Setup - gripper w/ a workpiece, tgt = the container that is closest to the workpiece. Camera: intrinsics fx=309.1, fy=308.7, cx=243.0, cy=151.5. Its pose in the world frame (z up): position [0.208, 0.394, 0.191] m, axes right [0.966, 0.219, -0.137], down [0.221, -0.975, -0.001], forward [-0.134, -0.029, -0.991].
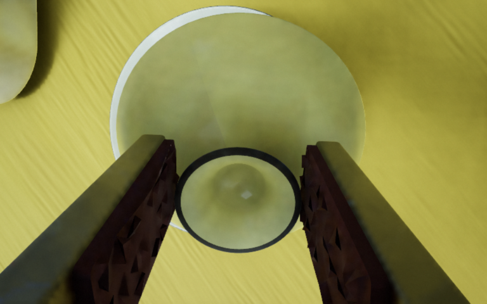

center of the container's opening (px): (217,121)
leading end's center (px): (240,145)
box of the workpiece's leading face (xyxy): [117, 12, 363, 238]
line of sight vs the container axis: 13.9°
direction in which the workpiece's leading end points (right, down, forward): [0.01, -0.45, 0.90]
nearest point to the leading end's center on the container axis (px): (201,114)
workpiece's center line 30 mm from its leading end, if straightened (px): (219,142)
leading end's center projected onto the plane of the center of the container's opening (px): (249,146)

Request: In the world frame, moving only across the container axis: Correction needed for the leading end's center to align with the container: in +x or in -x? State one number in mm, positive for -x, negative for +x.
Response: +14.3

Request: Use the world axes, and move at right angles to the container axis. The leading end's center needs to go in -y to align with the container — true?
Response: no

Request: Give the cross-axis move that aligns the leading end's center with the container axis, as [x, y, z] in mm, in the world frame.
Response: [-14.3, 6.8, 0.0]

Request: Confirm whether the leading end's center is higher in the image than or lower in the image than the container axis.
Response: lower

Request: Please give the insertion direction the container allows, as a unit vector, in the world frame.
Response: [0.00, 0.00, -1.00]

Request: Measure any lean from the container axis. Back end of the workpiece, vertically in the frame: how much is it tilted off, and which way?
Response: 26.5°, down

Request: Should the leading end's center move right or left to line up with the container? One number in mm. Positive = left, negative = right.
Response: +12.5

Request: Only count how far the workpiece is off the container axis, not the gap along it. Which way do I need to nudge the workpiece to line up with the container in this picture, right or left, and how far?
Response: Left, 12.5 mm

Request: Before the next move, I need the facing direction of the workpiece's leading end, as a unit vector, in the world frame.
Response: [-0.21, 0.41, -0.89]

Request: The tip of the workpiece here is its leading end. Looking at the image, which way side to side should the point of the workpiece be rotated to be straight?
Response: Right

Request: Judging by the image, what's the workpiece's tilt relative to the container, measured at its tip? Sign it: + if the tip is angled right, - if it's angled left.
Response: -6.4°
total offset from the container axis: 15.8 mm
